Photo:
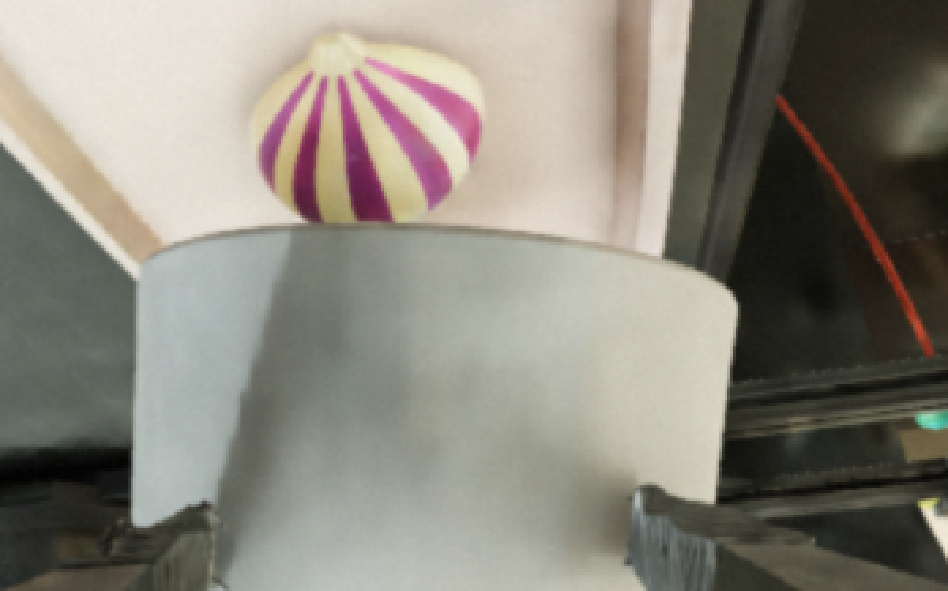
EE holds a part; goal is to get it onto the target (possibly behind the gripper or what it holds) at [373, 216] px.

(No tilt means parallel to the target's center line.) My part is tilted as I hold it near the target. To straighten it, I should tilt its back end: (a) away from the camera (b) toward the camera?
b
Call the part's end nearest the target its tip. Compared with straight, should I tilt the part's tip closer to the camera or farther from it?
Farther from the camera.
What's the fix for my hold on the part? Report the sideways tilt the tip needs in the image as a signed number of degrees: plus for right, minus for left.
-9°
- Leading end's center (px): (429, 300)
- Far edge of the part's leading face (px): (438, 348)
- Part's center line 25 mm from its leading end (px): (421, 414)
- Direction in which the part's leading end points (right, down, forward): [0.08, -0.99, 0.12]
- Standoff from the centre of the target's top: 23.1 mm
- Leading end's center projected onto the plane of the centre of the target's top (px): (419, 211)
